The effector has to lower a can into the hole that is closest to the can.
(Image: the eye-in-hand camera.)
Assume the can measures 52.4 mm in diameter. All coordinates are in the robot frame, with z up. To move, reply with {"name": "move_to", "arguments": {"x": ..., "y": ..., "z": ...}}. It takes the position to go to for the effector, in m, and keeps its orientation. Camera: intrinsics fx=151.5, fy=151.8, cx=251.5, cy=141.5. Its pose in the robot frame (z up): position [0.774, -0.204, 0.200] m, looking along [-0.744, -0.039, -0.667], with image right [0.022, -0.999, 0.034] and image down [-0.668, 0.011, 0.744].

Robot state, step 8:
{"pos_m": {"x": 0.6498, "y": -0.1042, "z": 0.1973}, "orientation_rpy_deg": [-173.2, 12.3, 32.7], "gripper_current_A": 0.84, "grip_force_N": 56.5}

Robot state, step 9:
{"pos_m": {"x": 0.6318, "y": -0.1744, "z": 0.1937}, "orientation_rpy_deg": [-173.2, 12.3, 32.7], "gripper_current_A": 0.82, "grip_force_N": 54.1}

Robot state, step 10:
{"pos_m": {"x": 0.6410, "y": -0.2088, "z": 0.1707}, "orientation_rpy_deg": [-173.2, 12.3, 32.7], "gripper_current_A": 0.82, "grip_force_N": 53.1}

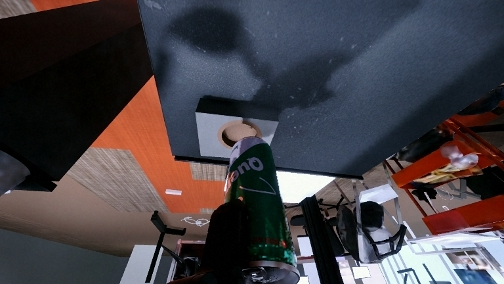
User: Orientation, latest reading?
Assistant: [-173.2, 12.3, 32.7]

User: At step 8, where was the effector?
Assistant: {"x": 0.6498, "y": -0.1042, "z": 0.1973}
